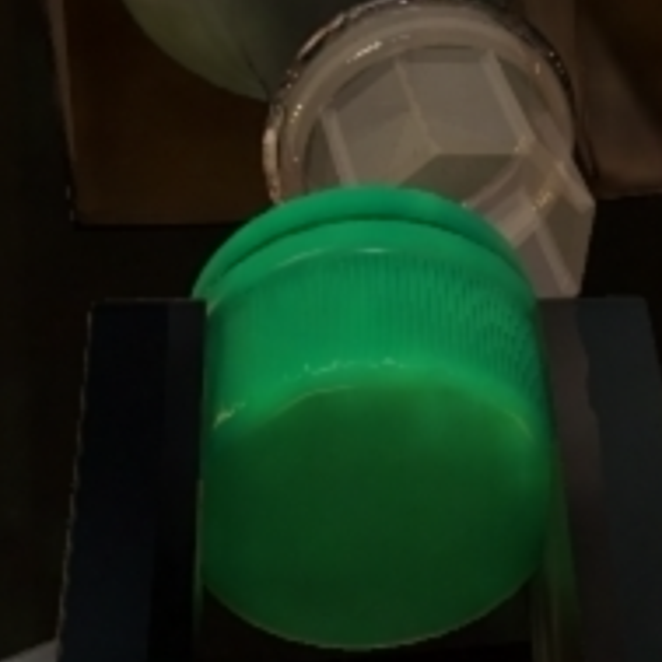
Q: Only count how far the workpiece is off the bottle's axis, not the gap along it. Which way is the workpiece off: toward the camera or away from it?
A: Toward the camera, 3.8 mm.
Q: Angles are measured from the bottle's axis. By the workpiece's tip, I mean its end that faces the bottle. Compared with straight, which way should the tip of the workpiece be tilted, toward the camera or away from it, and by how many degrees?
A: Away from the camera, 3°
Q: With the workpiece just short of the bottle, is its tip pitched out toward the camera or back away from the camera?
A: Out toward the camera
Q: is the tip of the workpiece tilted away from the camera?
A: no
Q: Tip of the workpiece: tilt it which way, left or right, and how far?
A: 9° to the left
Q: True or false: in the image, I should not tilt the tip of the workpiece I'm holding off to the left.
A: False
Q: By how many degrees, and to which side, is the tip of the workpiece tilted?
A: 9° to the right
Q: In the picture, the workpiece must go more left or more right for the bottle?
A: More right
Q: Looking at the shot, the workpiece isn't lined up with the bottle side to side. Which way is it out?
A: Left
